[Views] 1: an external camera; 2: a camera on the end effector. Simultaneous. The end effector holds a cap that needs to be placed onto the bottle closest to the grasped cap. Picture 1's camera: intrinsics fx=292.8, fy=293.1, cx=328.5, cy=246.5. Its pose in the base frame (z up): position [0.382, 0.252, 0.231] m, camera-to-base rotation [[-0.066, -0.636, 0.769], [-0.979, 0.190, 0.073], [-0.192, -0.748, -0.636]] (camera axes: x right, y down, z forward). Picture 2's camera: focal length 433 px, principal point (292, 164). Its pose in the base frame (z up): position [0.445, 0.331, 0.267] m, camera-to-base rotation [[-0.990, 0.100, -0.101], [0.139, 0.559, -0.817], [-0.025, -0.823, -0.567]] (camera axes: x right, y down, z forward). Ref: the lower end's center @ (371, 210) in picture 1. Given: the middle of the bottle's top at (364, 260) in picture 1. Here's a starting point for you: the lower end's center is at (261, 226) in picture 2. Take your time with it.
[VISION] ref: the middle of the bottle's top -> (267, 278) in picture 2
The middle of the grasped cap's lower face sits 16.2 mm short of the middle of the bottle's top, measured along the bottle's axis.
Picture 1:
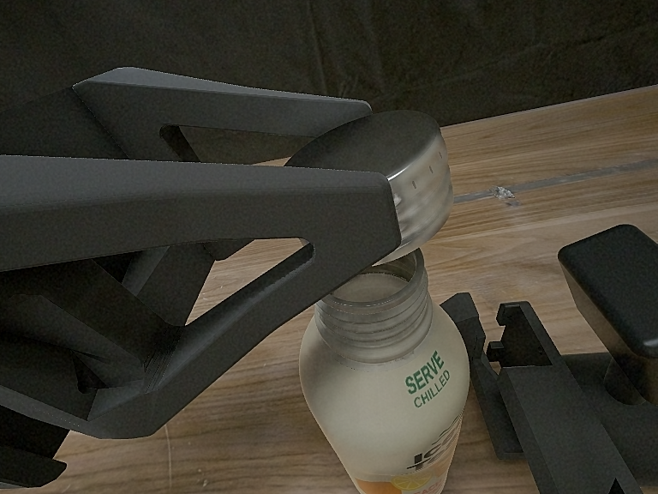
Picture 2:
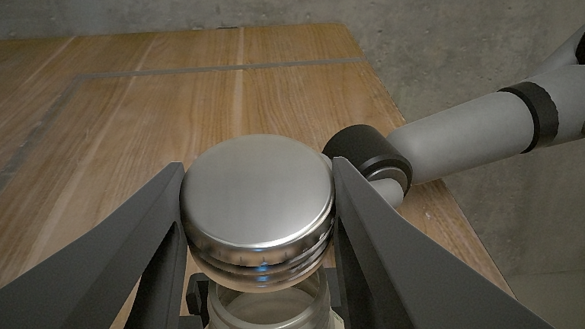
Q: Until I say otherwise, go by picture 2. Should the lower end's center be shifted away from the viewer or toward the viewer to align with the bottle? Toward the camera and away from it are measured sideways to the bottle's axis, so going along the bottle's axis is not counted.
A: Toward
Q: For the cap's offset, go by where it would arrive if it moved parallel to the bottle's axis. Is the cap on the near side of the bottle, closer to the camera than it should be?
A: No
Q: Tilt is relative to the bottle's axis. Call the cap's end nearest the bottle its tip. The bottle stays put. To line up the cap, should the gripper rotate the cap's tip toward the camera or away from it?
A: Rotate the tip 11° toward the camera.
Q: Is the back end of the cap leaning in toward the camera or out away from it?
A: toward
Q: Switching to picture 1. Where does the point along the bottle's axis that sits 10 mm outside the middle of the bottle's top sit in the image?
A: (359, 233)
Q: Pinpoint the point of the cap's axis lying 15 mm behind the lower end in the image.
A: (352, 158)
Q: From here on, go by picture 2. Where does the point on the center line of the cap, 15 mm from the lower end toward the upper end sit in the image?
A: (258, 188)
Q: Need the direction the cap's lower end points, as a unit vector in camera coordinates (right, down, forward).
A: [0.00, 0.70, 0.71]
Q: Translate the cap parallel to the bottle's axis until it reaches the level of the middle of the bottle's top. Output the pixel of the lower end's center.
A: (265, 268)
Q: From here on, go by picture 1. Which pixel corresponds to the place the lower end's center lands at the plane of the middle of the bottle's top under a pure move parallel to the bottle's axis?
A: (376, 257)
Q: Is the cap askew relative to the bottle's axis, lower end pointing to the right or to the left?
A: Right
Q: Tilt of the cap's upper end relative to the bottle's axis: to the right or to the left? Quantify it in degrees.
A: Left, 11°
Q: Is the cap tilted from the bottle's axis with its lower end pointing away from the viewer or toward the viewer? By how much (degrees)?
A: Away, 1°
